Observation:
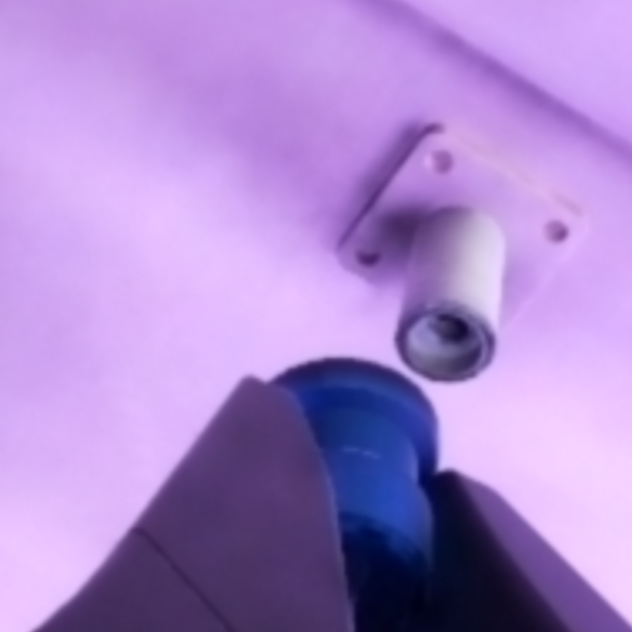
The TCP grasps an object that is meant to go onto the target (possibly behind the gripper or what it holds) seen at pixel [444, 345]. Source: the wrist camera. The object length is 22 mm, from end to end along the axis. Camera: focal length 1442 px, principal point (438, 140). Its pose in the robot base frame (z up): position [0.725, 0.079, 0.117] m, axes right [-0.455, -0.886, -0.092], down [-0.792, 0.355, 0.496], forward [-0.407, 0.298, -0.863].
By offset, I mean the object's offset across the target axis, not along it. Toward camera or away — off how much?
4 mm toward the camera.
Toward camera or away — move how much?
4 mm away from the camera.
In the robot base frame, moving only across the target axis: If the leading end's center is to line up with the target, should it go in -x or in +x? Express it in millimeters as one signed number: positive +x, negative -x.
-7
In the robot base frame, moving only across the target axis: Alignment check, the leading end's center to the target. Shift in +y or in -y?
-y
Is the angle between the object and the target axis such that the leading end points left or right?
left
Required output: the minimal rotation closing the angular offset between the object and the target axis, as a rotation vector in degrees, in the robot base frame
[-5, 3, 0]
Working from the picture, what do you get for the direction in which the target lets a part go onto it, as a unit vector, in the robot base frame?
[0.00, 0.00, -1.00]
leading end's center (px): (343, 428)
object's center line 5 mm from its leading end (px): (339, 478)
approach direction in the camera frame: [0.09, -0.50, 0.86]
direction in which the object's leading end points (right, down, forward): [0.00, -0.51, 0.86]
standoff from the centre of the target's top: 16 mm
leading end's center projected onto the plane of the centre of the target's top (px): (372, 295)
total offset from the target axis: 8 mm
